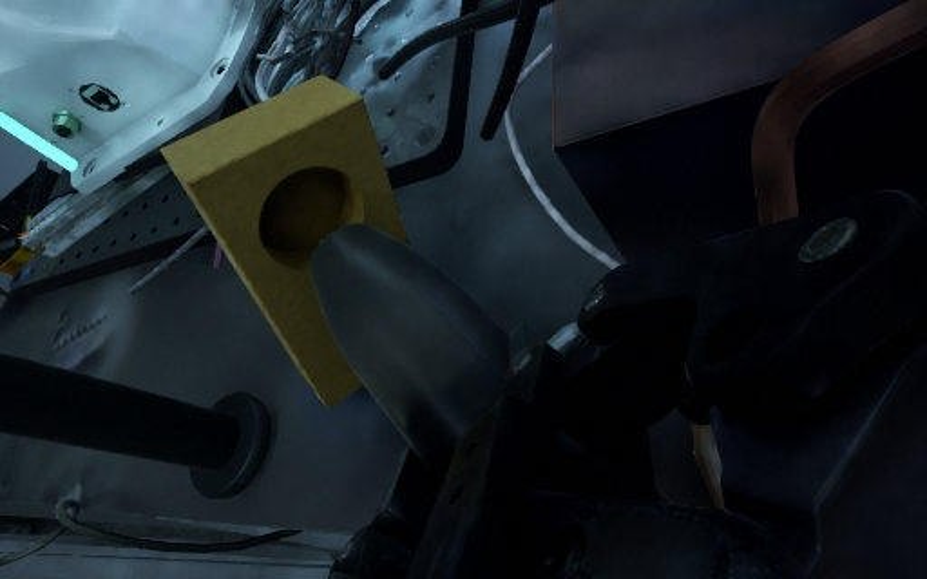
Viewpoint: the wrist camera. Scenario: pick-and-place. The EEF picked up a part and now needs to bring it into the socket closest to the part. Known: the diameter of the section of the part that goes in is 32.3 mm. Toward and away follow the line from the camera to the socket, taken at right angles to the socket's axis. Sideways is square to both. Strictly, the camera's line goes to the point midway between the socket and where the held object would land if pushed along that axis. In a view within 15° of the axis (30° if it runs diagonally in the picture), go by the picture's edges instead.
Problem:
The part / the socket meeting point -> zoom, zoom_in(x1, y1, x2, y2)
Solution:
zoom_in(190, 120, 530, 460)
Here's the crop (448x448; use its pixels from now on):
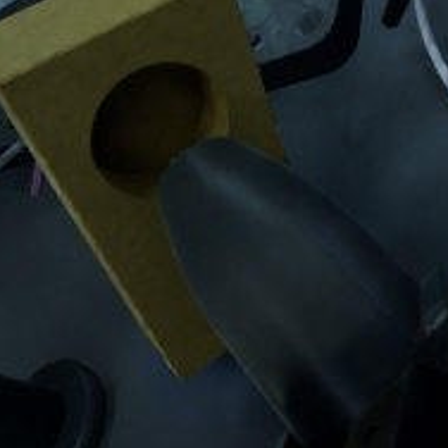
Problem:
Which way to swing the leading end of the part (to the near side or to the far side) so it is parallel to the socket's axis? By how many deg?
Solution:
far side, 15°
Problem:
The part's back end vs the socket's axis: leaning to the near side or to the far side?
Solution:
far side
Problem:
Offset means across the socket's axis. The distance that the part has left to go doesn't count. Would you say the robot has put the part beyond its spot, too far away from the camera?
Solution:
Yes
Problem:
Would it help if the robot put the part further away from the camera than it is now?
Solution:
No
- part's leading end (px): (200, 175)
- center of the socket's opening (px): (163, 133)
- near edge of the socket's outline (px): (113, 86)
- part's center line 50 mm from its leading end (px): (328, 322)
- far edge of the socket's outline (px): (206, 173)
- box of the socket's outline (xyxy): [90, 62, 228, 198]
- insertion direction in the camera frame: [-0.60, -0.48, 0.64]
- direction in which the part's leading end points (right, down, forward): [-0.63, -0.65, 0.44]
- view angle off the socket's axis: 34°
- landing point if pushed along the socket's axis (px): (179, 155)
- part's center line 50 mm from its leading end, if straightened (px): (318, 286)
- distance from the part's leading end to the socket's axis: 0.78 cm
